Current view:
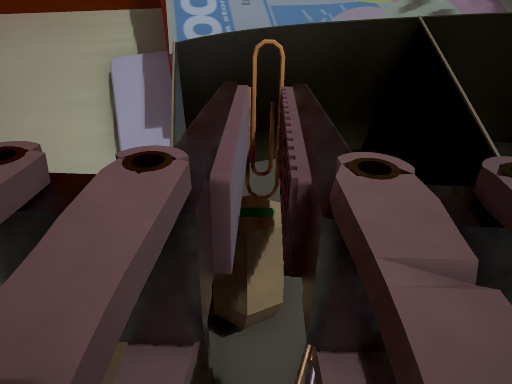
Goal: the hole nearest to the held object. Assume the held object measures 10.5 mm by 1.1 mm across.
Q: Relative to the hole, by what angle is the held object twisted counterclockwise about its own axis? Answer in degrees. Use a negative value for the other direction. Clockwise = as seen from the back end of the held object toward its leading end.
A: -1
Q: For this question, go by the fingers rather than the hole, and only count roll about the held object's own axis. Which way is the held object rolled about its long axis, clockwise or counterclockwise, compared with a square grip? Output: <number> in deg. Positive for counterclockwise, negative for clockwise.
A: 0
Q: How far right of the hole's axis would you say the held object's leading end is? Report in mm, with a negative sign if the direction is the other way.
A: 4
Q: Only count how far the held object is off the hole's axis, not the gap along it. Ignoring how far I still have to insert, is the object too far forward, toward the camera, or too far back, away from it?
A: It's too far back.
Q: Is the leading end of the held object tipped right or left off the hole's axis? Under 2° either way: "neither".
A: neither
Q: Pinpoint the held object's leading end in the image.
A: (261, 198)
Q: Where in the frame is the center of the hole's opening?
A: (248, 212)
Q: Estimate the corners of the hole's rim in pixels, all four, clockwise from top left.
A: (225, 207), (273, 208), (273, 217), (223, 216)
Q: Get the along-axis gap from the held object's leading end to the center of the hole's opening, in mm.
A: 3
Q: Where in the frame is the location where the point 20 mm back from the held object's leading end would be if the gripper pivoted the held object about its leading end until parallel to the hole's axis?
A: (262, 137)
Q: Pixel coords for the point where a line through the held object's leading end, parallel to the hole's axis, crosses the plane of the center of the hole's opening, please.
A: (261, 208)
